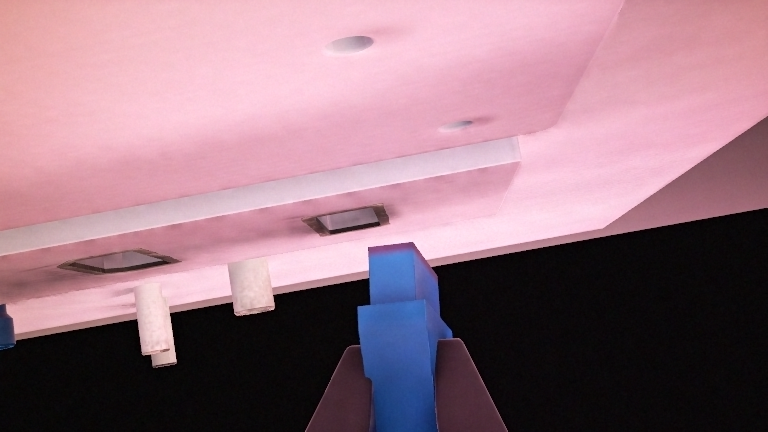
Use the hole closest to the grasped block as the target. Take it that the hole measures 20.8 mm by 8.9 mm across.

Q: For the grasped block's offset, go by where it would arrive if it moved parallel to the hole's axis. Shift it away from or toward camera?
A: Away
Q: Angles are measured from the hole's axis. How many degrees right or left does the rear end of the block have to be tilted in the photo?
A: 7° right.
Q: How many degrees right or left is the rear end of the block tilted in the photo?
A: 7° left.
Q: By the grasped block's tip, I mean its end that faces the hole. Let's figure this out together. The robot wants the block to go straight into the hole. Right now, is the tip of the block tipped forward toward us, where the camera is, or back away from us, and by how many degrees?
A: Back away from us, 12 degrees.
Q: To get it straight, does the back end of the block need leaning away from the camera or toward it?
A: Away from the camera
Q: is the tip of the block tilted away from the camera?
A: yes
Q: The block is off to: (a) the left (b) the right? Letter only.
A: b
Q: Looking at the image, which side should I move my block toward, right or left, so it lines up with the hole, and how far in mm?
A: Left, 7.2 mm
